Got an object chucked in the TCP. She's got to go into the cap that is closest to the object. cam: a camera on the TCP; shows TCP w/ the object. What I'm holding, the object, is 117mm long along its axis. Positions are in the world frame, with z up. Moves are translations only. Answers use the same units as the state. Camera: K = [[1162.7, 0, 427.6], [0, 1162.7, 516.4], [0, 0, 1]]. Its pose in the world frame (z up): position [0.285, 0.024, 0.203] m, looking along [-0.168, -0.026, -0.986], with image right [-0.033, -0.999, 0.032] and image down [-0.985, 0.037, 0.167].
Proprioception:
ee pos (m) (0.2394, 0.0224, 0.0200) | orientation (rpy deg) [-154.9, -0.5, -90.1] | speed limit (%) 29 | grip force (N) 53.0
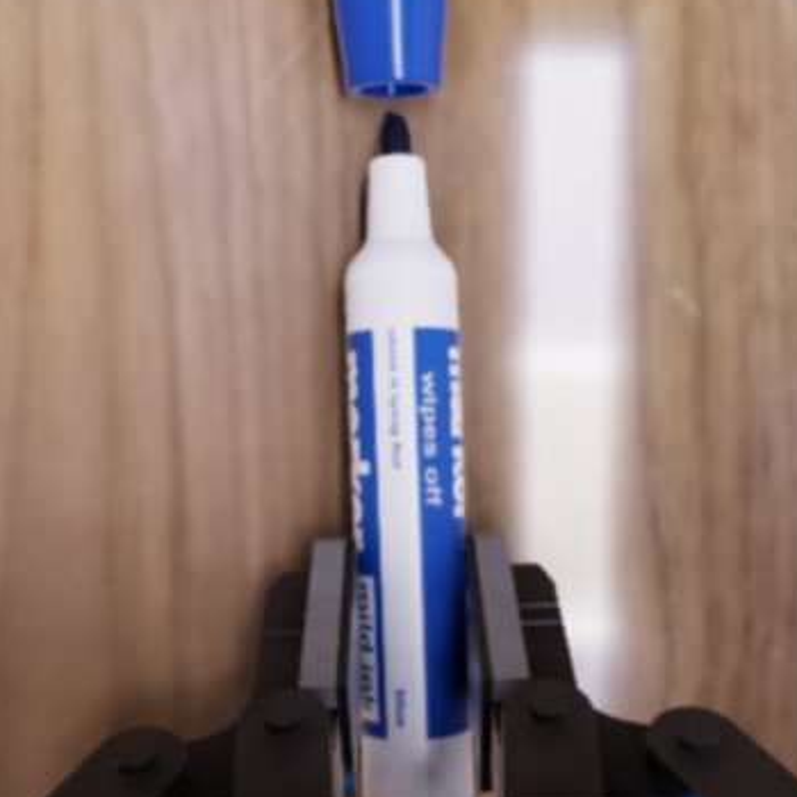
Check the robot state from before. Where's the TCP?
(0.2394, 0.0224, 0.0200)

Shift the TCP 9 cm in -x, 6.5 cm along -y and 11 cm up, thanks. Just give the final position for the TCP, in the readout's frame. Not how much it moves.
(0.1494, -0.0426, 0.1300)
